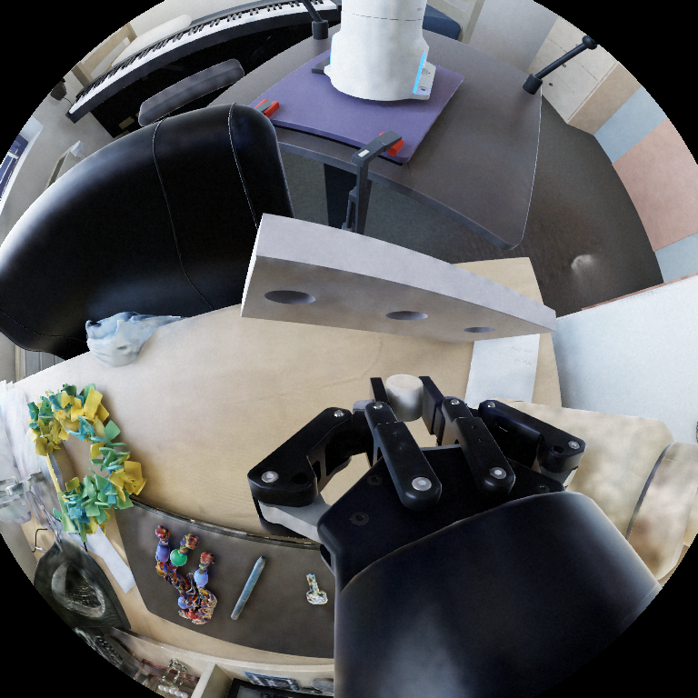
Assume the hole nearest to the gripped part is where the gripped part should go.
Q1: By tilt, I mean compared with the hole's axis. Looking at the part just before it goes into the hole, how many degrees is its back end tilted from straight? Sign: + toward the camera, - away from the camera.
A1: -23°

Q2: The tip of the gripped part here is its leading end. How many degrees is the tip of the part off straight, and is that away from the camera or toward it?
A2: 23°, toward the camera

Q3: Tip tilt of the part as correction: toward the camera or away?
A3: As correction, the tip should be tilted 23° away from the camera.

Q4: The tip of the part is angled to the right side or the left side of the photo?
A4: It is angled to the right side.

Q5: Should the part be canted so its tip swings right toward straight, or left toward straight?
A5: Left

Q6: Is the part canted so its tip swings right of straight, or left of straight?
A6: Right
